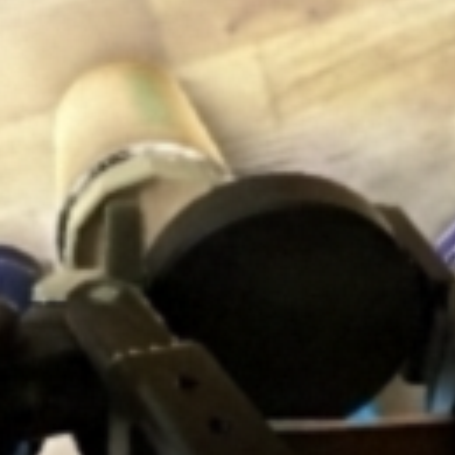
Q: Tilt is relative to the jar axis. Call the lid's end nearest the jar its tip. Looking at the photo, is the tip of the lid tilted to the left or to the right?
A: To the right.

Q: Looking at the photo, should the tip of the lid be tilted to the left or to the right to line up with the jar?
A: To the left.

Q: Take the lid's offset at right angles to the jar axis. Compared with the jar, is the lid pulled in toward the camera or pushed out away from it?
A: Pulled in

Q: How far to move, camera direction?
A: 5.8 mm away from the camera.

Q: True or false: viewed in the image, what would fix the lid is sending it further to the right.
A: False

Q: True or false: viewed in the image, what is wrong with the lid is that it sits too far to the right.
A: True

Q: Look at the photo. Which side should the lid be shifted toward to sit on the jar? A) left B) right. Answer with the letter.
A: A
